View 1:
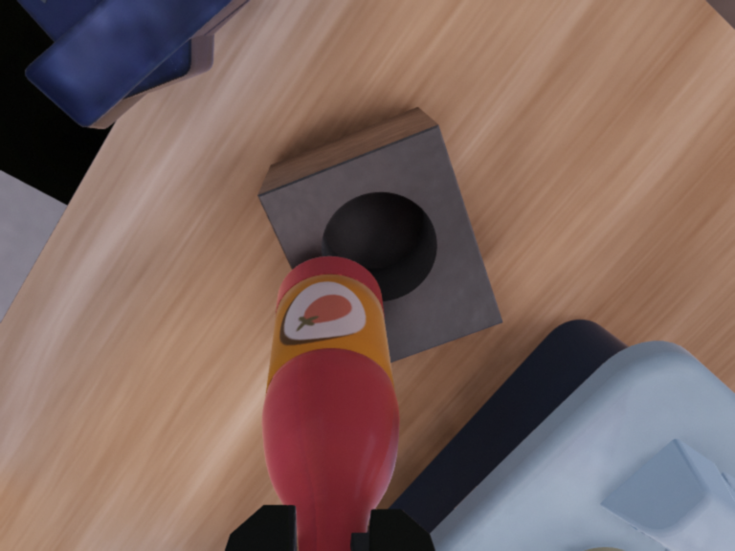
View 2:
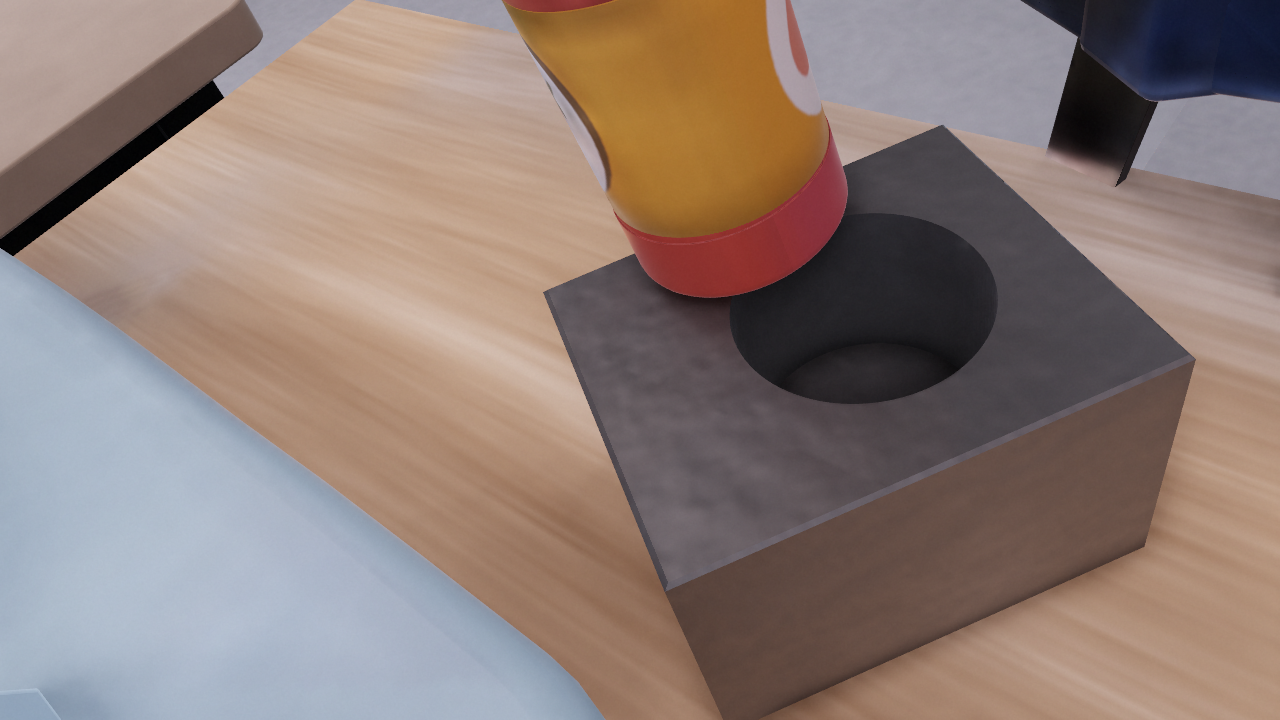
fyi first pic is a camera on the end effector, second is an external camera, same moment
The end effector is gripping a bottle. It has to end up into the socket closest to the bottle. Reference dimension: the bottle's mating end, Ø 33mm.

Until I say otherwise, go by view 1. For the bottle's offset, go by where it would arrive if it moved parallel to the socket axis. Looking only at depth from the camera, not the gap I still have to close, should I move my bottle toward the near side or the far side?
Toward the near side.
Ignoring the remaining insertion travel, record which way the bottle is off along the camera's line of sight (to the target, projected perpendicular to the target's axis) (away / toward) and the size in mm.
Away, 14 mm
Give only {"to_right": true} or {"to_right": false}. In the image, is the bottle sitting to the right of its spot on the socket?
{"to_right": false}
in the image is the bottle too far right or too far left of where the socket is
too far left
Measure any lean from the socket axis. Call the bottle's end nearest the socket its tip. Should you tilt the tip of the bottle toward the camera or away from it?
away
